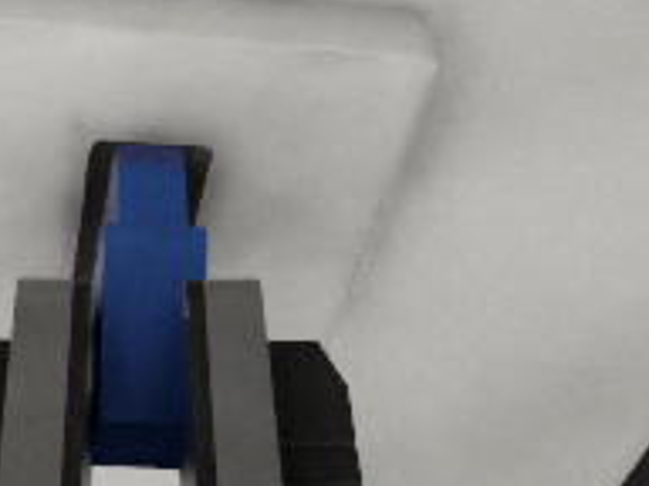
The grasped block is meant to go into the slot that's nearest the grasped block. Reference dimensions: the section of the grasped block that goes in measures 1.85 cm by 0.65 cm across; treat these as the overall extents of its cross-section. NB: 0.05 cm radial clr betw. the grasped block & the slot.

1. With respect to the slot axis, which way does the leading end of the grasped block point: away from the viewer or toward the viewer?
toward
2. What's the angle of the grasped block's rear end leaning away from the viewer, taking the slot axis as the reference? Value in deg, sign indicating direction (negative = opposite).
+10
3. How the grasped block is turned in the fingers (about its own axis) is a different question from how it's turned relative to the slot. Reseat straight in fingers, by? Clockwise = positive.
-6°
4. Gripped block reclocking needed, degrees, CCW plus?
+6°
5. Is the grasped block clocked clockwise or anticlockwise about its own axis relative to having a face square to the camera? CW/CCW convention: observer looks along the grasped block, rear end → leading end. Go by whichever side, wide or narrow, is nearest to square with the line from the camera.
clockwise
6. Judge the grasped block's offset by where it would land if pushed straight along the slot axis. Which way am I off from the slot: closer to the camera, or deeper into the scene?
Closer to the camera.
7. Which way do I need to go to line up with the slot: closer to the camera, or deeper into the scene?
Deeper into the scene.
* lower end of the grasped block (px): (138, 199)
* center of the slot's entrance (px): (136, 226)
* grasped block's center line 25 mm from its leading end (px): (142, 430)
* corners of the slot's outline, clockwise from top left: (112, 157), (187, 163), (158, 289), (90, 284)
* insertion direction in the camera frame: [0.02, -0.72, 0.69]
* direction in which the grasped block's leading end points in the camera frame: [0.02, -0.83, 0.56]
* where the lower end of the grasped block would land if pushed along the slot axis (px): (138, 187)
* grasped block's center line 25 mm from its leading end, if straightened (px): (144, 405)
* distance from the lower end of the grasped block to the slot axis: 5.8 mm
